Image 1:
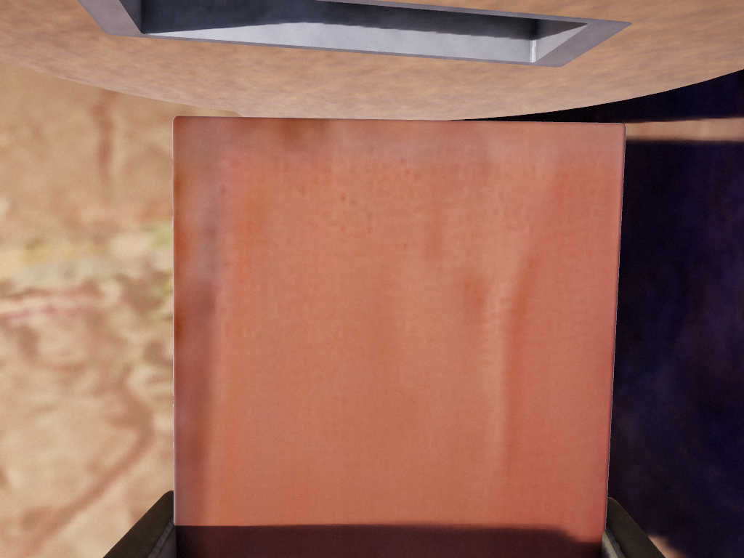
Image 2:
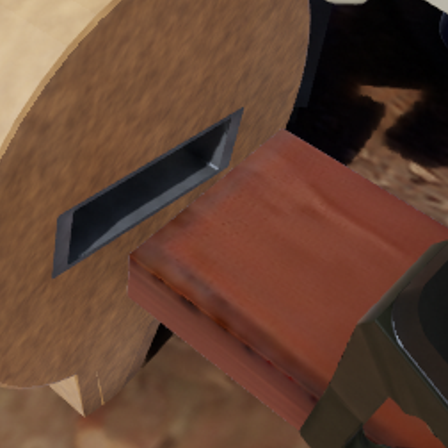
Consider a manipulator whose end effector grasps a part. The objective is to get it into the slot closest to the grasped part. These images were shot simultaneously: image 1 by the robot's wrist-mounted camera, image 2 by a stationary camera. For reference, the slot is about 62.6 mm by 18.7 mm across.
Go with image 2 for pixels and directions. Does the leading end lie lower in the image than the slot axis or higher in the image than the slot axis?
higher
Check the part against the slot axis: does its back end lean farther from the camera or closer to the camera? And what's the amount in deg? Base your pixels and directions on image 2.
farther, 1 degree
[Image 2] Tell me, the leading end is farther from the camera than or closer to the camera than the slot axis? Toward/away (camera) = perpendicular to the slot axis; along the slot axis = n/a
farther
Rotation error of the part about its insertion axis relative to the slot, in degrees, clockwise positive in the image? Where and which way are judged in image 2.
-10
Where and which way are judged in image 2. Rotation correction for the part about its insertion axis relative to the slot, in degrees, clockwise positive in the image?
+10
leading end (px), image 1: (396, 129)
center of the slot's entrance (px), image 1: (355, 29)
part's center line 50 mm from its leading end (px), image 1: (389, 454)
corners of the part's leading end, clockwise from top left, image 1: (170, 114), (628, 121), (584, 142), (209, 135)
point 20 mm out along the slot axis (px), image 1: (351, 169)
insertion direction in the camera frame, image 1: [0.02, -1.00, -0.06]
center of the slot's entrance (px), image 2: (153, 188)
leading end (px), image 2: (206, 209)
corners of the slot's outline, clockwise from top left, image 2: (73, 211), (231, 117), (218, 169), (67, 265)
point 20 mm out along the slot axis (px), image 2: (209, 227)
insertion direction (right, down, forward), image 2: [-0.70, -0.56, 0.45]
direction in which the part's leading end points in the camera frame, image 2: [-0.70, -0.56, 0.43]
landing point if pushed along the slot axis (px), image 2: (168, 183)
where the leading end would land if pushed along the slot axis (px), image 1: (399, 37)
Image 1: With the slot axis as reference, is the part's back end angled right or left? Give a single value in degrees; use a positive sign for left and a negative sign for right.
0
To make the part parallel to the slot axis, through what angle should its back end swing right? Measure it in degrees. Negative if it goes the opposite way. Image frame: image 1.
0
